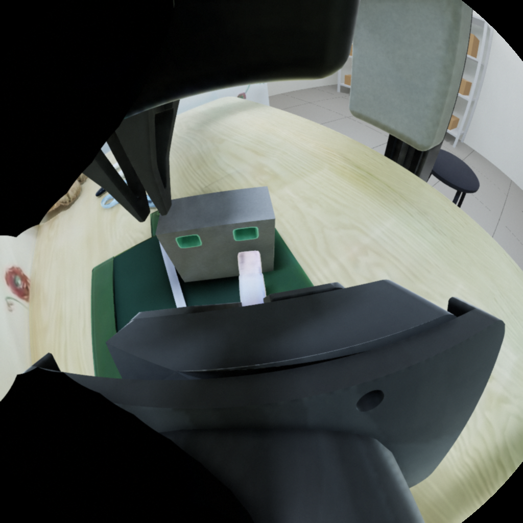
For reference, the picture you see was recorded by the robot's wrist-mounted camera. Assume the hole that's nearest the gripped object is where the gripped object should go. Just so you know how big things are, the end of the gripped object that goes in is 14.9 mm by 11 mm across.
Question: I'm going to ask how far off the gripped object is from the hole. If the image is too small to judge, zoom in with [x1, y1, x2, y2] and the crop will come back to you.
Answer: [170, 180, 300, 310]
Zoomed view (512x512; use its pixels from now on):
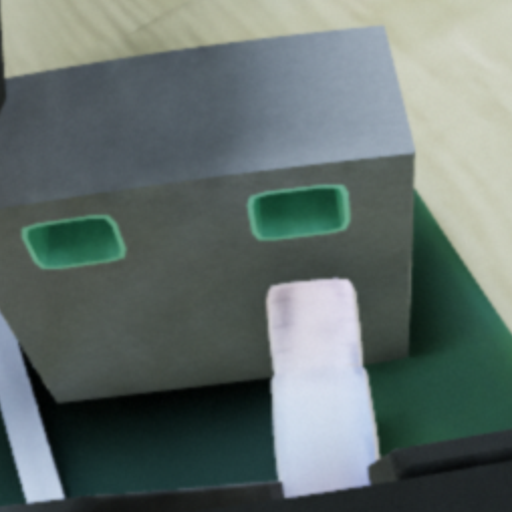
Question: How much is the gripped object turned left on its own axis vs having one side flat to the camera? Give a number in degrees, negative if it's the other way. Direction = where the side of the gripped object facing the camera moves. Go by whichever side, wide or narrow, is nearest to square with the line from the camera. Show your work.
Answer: Across its leading end, its midline runs from (268, 295) to (351, 287)
Square to the camera, that would run from (268, 296) to (351, 287)
So it's rolled about 1° right
So: -1
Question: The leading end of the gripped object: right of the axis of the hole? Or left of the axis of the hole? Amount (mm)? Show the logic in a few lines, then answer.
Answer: Leading end at (310, 291), hole at (299, 213)
Gap along the axis ≈ 14.2 mm
Pushed straight in, it lands at (302, 228)
Its miss has a component of 1.3 px right
Scale that way ≈ 5.62 px/mm
Offset = 1.3 / 5.62 = 0.2 mm
So: right, 0.2 mm
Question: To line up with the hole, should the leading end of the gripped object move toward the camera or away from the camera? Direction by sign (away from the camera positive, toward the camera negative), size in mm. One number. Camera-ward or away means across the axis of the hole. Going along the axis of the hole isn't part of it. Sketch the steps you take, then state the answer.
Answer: Leading end at (310, 291), hole at (299, 213)
Gap along the axis ≈ 14.2 mm
Pushed straight in, it lands at (302, 228)
Its miss has a component of 15.5 px away from the camera
Scale that way ≈ 3.6 px/mm
Offset = 15.5 / 3.6 = 4.3 mm
So: -4.3
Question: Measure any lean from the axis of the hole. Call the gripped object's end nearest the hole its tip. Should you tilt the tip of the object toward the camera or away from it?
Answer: toward
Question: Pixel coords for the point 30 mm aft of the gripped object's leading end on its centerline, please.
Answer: (325, 441)
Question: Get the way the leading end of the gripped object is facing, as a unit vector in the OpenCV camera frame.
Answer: [-0.11, -0.77, 0.63]
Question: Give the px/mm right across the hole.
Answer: 5.7
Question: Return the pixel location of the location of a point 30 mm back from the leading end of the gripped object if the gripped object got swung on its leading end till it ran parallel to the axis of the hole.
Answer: (330, 449)
